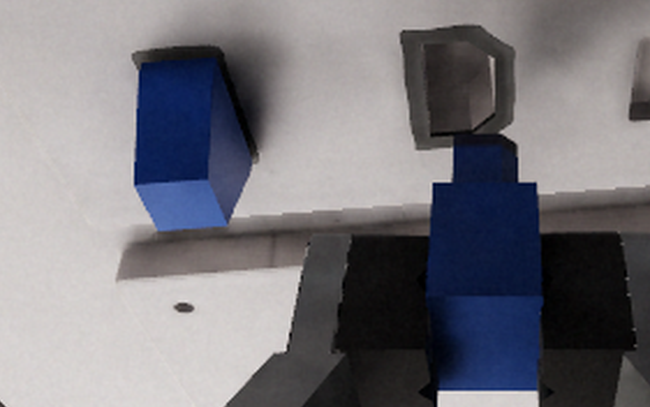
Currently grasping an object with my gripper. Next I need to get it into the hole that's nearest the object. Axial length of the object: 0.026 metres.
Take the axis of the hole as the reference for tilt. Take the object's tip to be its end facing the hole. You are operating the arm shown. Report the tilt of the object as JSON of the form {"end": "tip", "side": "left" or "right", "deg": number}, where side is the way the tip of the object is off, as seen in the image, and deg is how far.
{"end": "tip", "side": "right", "deg": 5}
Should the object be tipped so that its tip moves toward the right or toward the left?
Its tip should move toward the left.
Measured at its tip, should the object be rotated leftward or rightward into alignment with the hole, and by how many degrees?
Leftward, 5°
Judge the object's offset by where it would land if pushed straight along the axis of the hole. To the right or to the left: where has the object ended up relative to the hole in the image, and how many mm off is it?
To the right, 2.5 mm
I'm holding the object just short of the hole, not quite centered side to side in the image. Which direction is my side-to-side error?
Rightward.
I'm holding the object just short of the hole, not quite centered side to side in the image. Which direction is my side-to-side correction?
Leftward.
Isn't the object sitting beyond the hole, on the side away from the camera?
Yes
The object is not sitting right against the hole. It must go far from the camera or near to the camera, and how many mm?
Near to the camera, by 3.1 mm.
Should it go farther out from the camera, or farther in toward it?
Farther in toward the camera, 3.1 mm.
